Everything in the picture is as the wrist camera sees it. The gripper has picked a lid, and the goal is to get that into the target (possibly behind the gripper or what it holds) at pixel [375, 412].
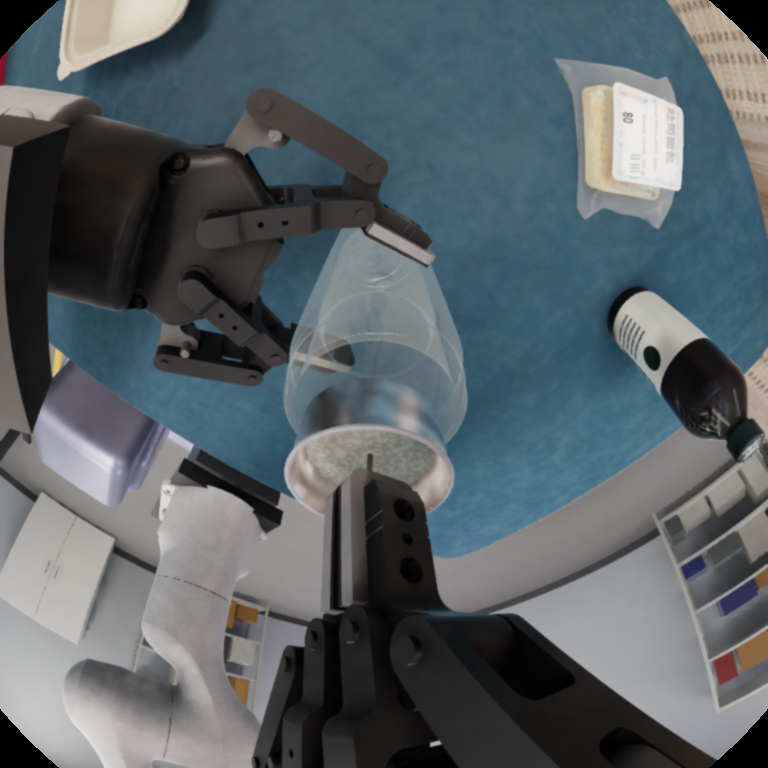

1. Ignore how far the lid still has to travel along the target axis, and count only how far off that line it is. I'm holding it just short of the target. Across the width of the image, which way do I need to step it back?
To the right.
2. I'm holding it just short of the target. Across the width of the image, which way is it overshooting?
To the left.
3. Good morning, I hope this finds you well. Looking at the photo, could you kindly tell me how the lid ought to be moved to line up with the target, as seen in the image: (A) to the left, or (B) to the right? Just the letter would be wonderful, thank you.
B
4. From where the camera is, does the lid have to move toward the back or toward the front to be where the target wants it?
front
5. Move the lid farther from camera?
No
